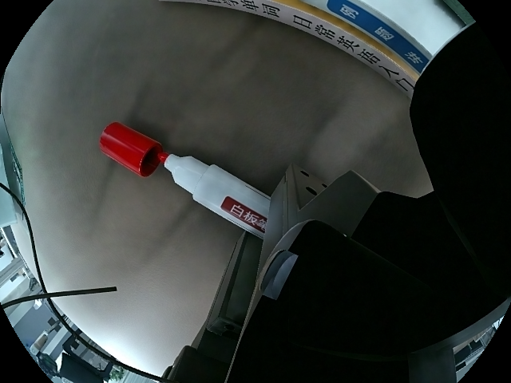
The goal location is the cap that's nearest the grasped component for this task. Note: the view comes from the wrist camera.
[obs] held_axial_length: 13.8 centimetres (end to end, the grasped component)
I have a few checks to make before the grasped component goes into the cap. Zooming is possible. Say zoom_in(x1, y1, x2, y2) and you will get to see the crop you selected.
zoom_in(130, 100, 230, 200)
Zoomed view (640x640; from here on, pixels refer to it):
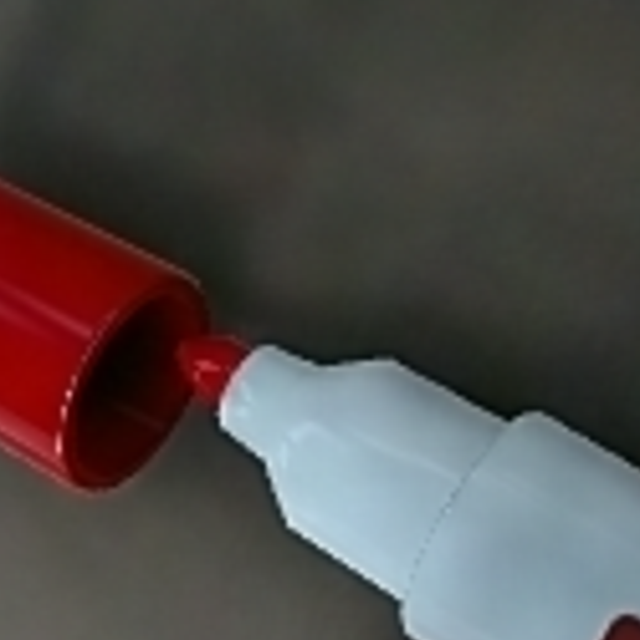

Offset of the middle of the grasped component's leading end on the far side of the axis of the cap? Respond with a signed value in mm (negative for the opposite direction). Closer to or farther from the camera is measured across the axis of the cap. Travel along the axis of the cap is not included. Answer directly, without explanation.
+0.1

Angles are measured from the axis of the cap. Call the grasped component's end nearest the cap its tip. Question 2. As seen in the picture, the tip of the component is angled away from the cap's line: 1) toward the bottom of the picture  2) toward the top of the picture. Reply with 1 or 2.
2

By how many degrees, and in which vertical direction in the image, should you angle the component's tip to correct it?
4° down

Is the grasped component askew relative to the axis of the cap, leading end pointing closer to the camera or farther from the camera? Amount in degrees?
Closer, 1°

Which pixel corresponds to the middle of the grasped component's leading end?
[183, 347]

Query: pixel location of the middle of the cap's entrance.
[139, 386]

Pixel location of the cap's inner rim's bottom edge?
[95, 476]

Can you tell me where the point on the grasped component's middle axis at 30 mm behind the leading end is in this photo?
[548, 567]

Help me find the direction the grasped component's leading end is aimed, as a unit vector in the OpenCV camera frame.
[-0.86, -0.50, -0.05]

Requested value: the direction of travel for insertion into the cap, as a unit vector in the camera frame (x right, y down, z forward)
[-0.89, -0.45, -0.04]

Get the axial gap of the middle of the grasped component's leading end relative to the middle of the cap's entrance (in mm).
1.7 mm

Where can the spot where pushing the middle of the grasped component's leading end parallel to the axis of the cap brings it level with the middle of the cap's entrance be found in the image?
[165, 337]

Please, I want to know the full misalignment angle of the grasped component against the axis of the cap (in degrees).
4°
